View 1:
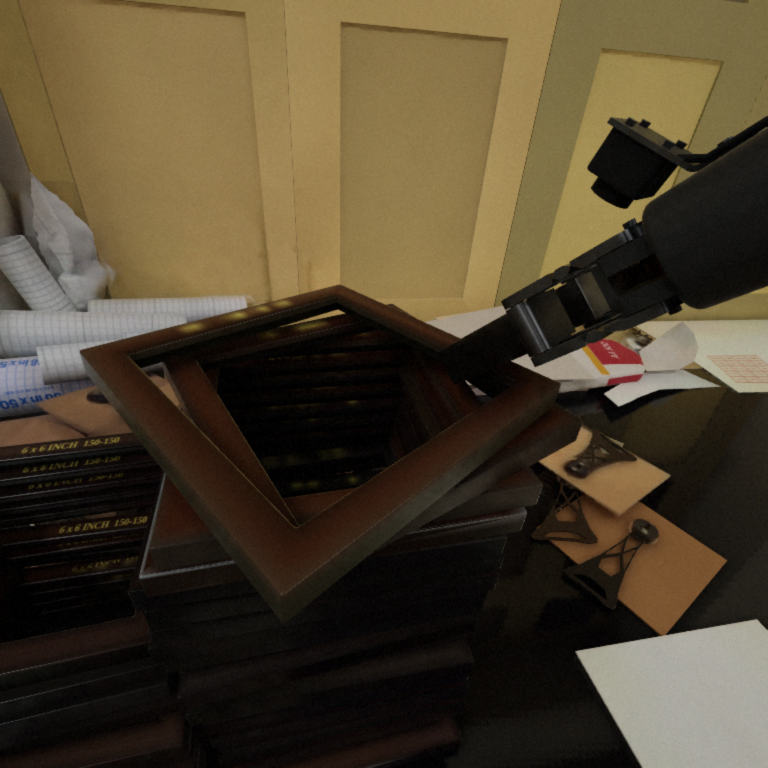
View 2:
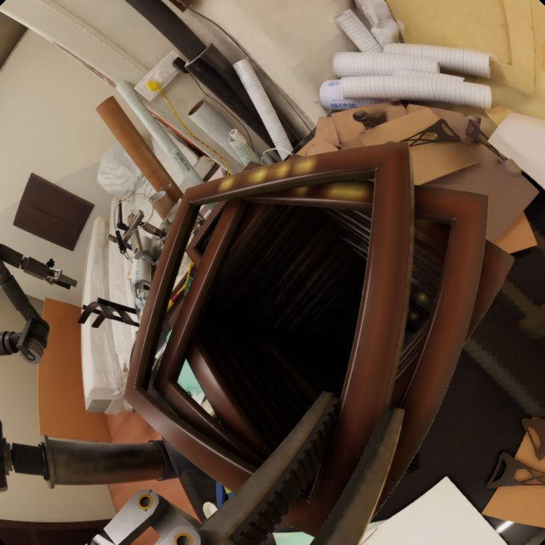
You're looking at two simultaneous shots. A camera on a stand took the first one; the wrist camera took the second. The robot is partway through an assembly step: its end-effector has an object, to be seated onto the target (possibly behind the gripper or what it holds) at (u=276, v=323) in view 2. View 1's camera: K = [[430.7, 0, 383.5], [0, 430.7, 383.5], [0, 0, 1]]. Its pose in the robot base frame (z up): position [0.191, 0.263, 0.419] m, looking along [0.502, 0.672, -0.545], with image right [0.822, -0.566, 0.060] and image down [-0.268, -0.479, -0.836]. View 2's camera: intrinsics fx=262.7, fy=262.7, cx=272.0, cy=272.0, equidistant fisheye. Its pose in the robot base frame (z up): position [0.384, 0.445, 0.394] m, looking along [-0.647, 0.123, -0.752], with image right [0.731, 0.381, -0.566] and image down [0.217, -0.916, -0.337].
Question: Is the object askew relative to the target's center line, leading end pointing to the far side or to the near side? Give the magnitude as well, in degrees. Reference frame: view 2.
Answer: Far side, 1°
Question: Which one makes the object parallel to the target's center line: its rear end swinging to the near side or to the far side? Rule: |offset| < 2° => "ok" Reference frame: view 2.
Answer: ok
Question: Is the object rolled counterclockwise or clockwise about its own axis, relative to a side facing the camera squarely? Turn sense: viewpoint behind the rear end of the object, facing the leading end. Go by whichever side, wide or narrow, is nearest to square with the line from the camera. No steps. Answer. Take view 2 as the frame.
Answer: Counterclockwise
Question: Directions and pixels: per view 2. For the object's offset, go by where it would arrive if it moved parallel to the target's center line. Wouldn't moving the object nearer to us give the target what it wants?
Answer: Yes
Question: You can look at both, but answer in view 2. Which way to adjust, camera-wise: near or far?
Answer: Near.
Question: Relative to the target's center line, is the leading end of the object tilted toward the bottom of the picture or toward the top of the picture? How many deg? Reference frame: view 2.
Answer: 0°
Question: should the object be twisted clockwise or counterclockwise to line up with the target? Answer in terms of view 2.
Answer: clockwise
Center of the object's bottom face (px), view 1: (324, 390)
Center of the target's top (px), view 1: (357, 383)
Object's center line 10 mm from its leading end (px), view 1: (324, 374)
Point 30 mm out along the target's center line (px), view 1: (359, 337)
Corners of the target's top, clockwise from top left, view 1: (158, 352), (392, 302), (585, 419), (273, 584)
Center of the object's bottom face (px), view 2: (241, 311)
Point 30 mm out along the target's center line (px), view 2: (238, 310)
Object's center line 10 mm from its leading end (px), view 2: (229, 307)
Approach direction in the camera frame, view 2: [0.57, 0.34, 0.75]
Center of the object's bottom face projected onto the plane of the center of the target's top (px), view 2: (246, 313)
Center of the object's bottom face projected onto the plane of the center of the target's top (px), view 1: (324, 396)
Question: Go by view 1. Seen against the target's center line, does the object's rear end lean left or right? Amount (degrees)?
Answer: Right, 1°
